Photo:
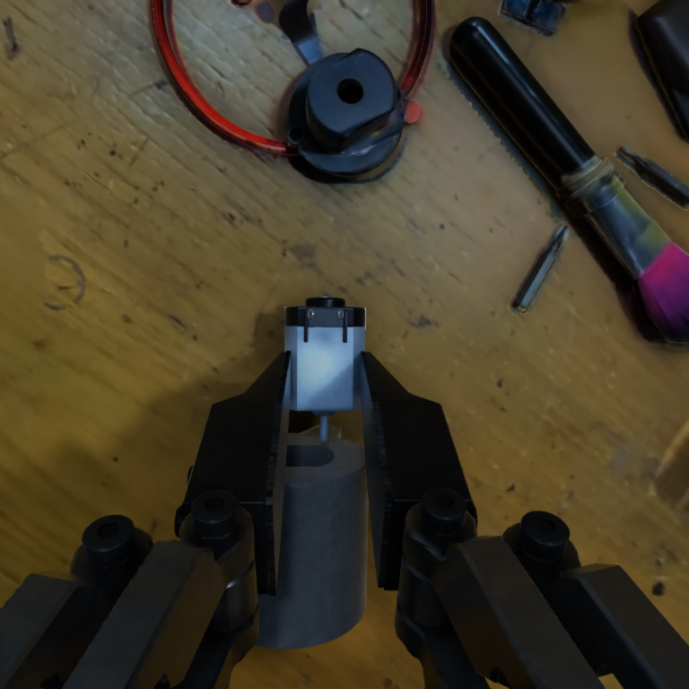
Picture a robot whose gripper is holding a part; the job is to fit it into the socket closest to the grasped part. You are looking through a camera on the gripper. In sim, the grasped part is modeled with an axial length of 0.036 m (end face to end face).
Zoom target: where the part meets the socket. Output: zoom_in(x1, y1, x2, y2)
zoom_in(190, 250, 460, 520)
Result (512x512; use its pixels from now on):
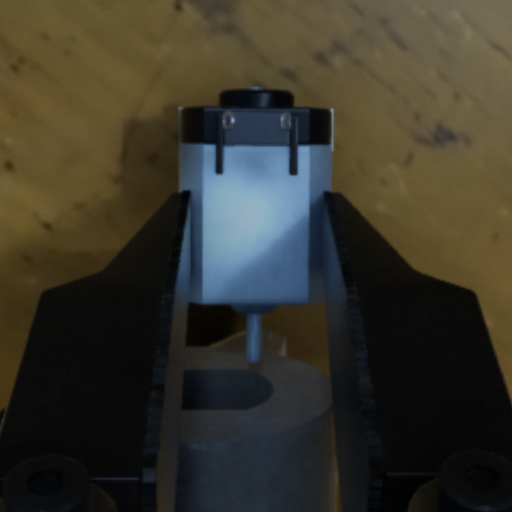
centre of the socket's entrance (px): [193, 388]
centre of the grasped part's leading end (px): [253, 361]
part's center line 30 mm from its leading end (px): [256, 135]
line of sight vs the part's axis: 79°
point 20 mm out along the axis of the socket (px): [193, 238]
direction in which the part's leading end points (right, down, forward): [-0.01, 1.00, 0.03]
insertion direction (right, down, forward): [-0.01, 0.99, 0.14]
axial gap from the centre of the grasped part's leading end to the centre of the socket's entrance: 3.0 mm
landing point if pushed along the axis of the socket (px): [253, 383]
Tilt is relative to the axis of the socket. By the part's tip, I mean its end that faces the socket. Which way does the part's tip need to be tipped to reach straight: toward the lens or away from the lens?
Away from the lens, by 7°.
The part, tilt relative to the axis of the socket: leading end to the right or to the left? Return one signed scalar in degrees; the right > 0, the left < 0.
0
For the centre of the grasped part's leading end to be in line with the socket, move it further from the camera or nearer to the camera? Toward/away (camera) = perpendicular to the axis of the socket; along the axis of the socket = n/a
nearer
